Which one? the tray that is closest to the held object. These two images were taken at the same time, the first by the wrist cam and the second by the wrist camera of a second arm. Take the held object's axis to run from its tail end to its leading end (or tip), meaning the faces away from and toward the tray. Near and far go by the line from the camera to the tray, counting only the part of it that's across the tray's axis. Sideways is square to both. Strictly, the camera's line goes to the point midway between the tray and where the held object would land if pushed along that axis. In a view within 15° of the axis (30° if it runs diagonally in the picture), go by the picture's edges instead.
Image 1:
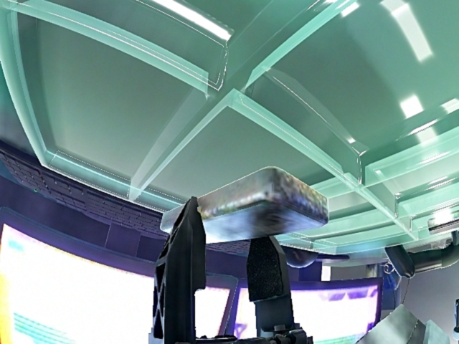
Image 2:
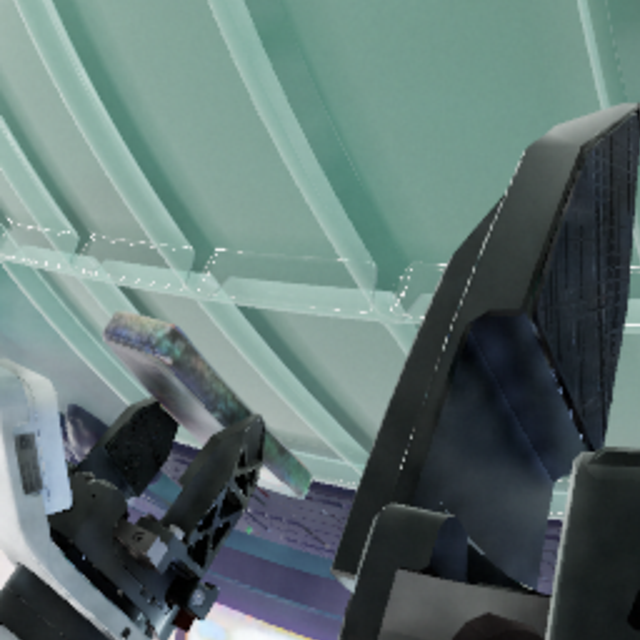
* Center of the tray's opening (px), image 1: [214, 198]
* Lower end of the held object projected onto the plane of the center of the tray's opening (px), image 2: [224, 387]
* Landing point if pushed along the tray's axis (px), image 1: [229, 197]
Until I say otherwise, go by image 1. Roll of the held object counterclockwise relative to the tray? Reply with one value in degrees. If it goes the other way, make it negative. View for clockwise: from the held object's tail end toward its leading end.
-2
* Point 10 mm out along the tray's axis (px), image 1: [211, 213]
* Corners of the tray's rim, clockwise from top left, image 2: [80, 277], [194, 299], [375, 489], [256, 461]
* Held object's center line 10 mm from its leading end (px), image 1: [225, 223]
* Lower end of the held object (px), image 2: [218, 400]
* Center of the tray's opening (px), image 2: [229, 398]
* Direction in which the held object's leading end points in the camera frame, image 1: [0.13, -0.87, 0.48]
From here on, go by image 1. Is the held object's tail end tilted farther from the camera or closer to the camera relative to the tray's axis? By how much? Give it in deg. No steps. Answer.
1 degree closer
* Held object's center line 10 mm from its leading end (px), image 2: [209, 419]
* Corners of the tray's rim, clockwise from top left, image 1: [226, 104], [352, 189], [211, 226], [132, 200]
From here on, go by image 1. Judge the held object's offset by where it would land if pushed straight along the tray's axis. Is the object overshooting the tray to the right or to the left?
right
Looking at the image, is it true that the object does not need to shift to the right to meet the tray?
Yes
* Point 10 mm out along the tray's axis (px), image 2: [221, 417]
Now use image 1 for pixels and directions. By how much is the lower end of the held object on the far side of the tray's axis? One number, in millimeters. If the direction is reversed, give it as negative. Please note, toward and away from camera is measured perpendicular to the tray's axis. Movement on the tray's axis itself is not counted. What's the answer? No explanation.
-6.4
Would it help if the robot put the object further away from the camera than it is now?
Yes
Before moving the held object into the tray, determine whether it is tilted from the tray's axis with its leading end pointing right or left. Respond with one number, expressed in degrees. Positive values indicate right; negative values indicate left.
0
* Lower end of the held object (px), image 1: [227, 208]
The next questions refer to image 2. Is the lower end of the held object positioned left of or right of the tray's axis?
Left
